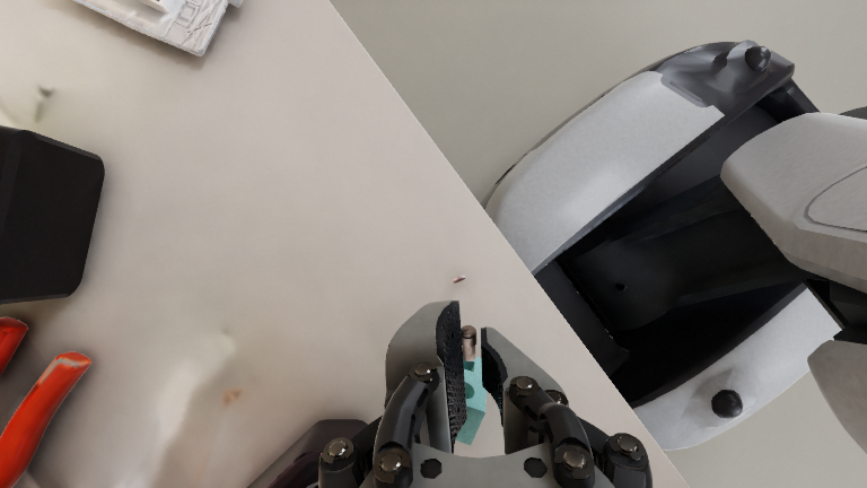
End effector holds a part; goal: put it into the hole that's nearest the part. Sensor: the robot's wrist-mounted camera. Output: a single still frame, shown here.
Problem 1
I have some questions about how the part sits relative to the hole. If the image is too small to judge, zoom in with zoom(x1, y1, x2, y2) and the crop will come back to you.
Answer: zoom(390, 300, 510, 420)
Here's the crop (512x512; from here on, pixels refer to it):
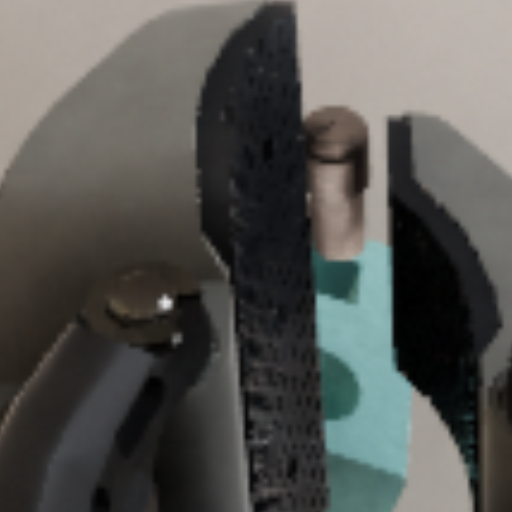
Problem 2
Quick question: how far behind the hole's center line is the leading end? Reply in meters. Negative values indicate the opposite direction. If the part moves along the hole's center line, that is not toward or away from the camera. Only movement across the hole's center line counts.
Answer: -0.0025
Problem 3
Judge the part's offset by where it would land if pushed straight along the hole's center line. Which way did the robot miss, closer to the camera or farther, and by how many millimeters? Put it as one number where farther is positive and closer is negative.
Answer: -2.5 mm
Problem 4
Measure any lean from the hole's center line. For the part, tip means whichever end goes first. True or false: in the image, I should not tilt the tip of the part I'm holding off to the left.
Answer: False
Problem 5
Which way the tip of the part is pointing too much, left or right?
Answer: It points too much to the right.
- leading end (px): (339, 246)
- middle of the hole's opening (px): (315, 381)
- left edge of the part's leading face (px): (313, 241)
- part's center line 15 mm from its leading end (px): (334, 132)
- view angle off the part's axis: 49°
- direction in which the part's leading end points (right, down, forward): [0.08, 0.90, 0.43]
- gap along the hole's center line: 0.0204 m
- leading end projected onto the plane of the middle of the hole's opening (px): (285, 385)
